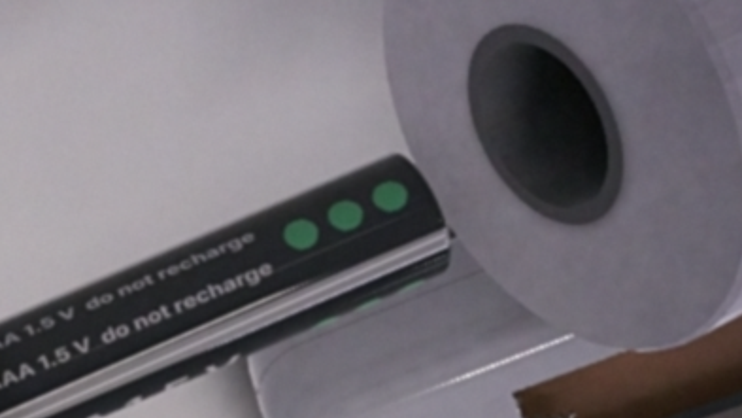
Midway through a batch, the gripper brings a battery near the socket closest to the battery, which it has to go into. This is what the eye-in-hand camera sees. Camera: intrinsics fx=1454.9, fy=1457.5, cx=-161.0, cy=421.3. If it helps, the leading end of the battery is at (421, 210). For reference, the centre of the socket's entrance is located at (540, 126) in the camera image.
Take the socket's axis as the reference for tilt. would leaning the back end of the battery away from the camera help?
no
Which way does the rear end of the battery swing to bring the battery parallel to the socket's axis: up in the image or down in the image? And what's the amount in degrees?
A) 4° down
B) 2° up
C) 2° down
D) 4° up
A
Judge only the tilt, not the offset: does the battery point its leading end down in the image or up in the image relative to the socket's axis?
down
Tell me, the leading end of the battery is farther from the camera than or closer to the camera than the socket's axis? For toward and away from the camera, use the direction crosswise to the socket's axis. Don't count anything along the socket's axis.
closer
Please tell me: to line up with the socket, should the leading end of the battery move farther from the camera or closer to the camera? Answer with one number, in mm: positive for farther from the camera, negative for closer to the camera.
2.2
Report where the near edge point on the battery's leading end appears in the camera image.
(443, 199)
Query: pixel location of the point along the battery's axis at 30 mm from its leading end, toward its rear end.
(61, 363)
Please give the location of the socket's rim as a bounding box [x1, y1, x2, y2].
[479, 41, 608, 208]
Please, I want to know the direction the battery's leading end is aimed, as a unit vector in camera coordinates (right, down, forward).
[0.92, -0.39, -0.08]
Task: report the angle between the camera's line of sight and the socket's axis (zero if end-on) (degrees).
57°
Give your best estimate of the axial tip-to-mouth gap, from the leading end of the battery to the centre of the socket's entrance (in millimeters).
13.2 mm
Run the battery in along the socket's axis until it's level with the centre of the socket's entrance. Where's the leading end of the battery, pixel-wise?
(565, 137)
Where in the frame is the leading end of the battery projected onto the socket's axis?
(399, 198)
